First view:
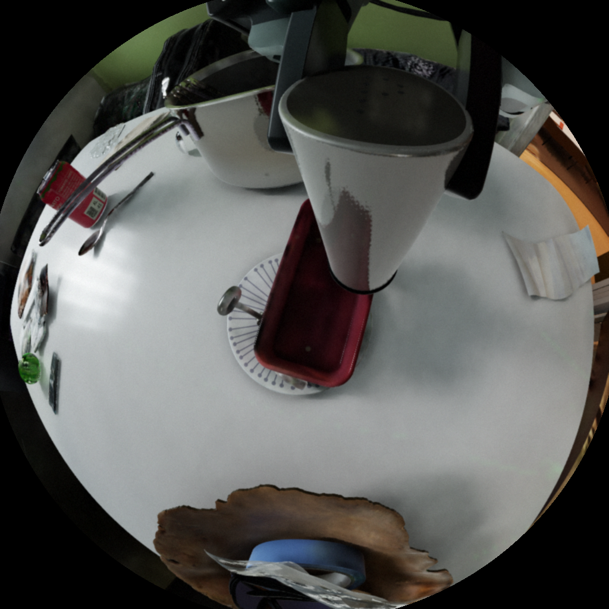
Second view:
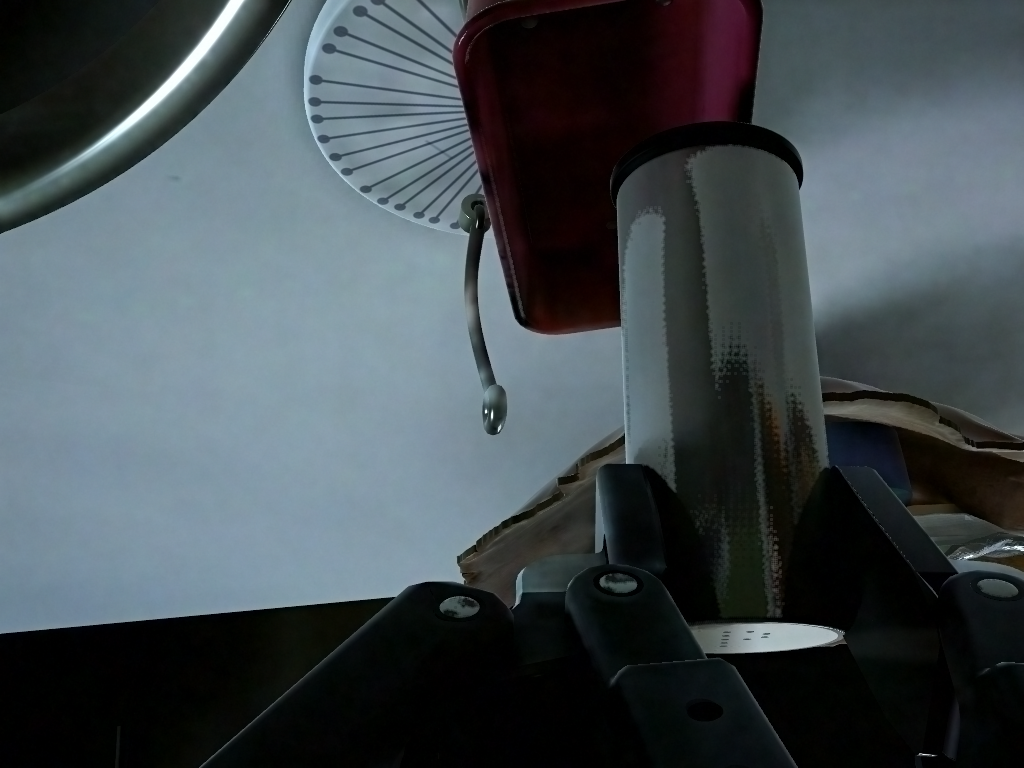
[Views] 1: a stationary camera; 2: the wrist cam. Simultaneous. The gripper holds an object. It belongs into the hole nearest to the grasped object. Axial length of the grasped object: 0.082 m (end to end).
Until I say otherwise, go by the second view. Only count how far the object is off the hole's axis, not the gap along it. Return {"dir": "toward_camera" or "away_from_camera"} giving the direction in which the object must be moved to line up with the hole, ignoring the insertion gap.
{"dir": "away_from_camera"}
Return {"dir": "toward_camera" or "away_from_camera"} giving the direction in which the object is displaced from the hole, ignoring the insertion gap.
{"dir": "toward_camera"}
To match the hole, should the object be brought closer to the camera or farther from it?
Farther
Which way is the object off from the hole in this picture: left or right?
right
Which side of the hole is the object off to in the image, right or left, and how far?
Right, 16.5 mm
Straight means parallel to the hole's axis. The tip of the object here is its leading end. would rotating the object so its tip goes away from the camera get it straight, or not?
yes
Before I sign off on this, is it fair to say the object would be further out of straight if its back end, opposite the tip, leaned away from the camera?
Yes
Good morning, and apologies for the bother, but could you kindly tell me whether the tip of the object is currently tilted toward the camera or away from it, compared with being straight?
Toward
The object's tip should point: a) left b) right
a
